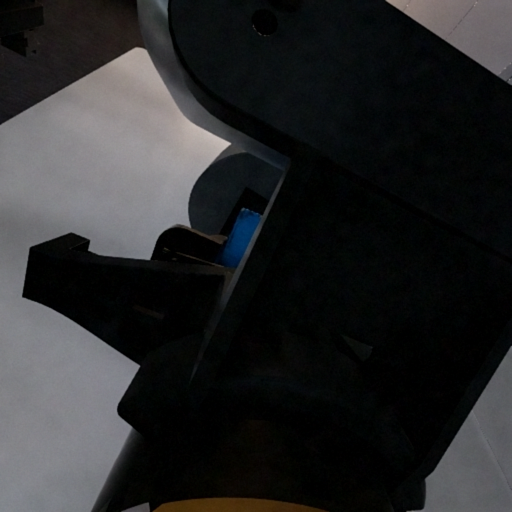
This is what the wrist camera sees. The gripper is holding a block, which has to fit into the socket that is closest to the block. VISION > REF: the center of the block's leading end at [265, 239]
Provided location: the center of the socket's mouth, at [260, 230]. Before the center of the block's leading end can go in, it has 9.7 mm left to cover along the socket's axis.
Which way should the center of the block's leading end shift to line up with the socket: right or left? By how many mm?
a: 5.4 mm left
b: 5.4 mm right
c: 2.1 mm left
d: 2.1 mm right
a

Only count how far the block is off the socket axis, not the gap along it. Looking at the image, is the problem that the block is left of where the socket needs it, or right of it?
It's right of it.

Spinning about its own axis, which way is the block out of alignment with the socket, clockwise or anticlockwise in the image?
It's out anticlockwise.

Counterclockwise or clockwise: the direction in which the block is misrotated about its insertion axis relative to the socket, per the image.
counterclockwise

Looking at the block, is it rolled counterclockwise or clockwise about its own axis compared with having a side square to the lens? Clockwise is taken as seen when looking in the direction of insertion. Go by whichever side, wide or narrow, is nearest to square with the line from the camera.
clockwise

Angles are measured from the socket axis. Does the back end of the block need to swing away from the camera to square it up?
No

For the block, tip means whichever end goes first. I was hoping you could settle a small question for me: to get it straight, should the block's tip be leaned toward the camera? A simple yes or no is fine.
No
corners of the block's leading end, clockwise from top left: [242, 205], [311, 236], [282, 264], [227, 240]
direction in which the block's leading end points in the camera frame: [0.28, -0.83, 0.48]
